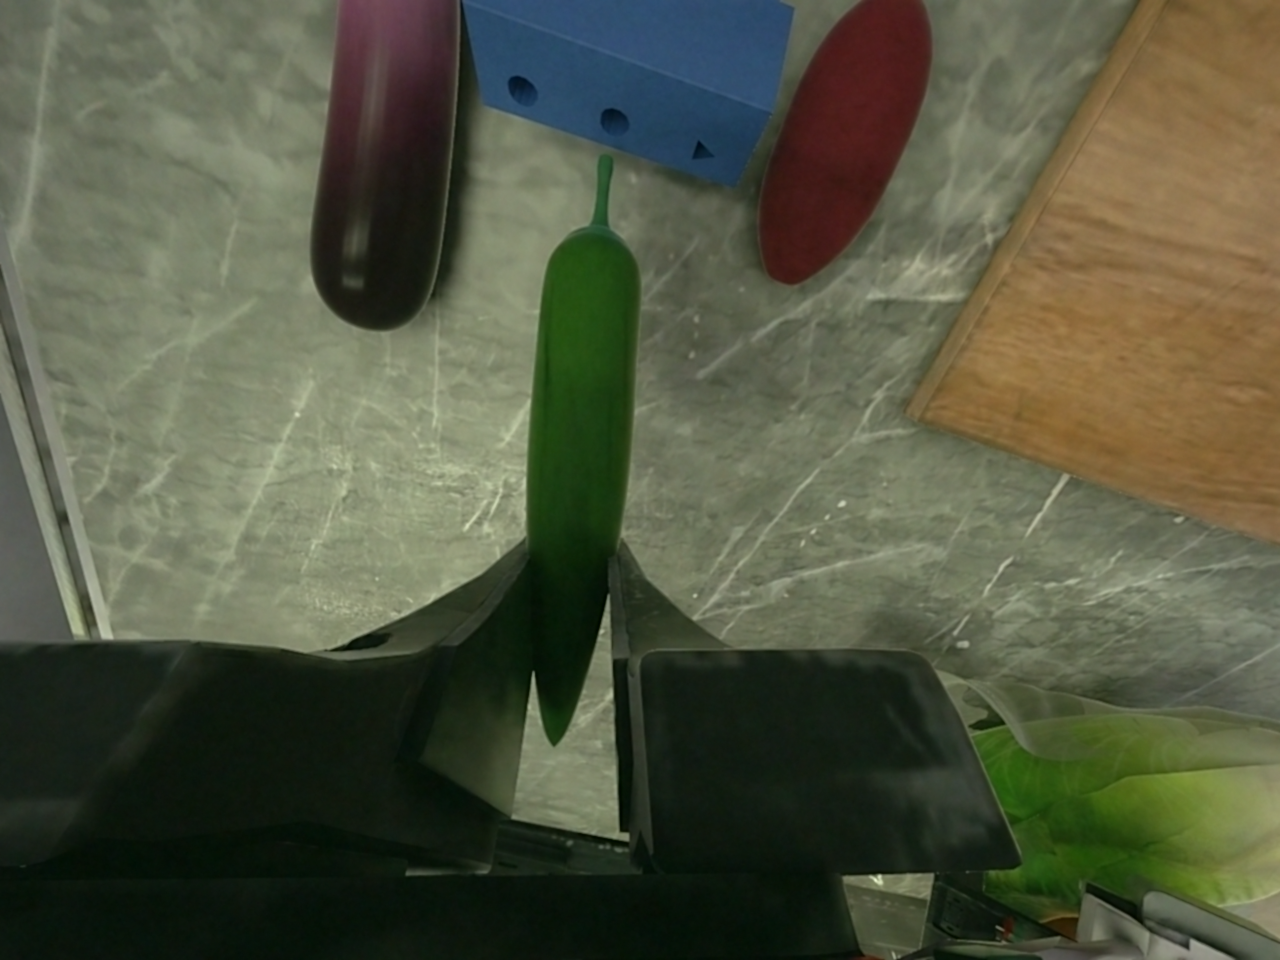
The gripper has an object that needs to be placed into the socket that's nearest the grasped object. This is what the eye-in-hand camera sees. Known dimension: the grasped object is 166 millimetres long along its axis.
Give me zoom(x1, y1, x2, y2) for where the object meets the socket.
zoom(490, 50, 700, 260)
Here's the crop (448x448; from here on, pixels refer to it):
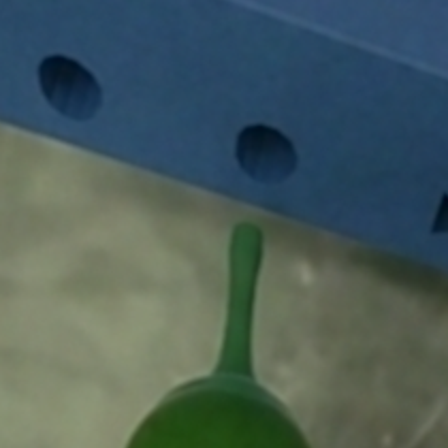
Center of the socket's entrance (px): (265, 155)
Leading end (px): (247, 233)
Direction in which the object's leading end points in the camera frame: [0.07, -0.99, 0.10]
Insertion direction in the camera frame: [0.21, -0.97, 0.13]
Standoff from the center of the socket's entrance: 8.6 mm
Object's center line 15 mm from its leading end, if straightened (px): (222, 331)

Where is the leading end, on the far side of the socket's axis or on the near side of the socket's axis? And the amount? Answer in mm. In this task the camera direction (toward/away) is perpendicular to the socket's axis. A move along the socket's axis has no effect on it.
3.7 mm to the far side

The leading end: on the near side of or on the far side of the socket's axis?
Far side
